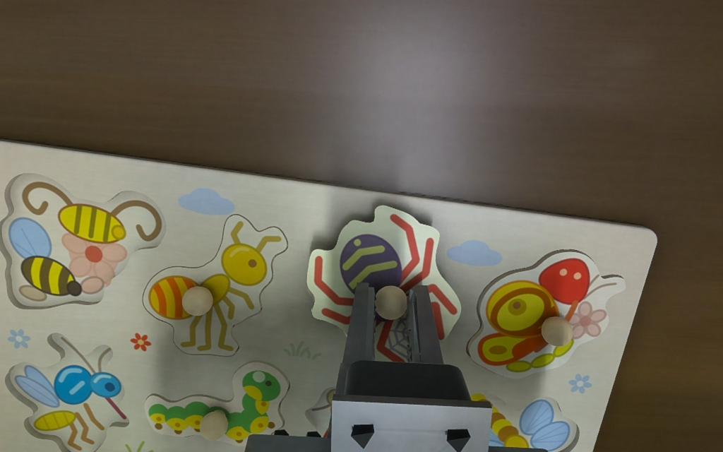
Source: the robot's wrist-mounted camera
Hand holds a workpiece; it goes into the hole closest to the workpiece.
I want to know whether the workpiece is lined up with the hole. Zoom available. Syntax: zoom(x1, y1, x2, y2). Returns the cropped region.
zoom(200, 130, 520, 450)
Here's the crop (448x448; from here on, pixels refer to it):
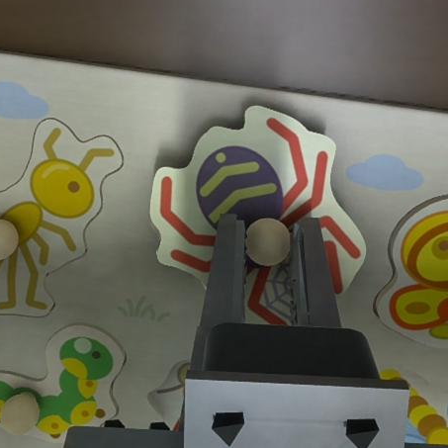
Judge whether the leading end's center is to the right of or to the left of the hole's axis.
right
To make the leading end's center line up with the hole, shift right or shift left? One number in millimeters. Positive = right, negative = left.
-4
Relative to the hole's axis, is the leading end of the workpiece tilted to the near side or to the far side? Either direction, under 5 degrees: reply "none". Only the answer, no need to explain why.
far side
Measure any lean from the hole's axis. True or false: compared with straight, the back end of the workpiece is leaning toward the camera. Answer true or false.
true
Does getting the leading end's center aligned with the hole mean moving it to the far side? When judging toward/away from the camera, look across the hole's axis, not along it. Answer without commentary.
yes
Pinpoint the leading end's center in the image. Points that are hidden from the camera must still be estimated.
(260, 222)
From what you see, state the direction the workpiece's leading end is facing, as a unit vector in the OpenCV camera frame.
[0.01, 0.01, 1.00]
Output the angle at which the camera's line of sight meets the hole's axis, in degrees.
23
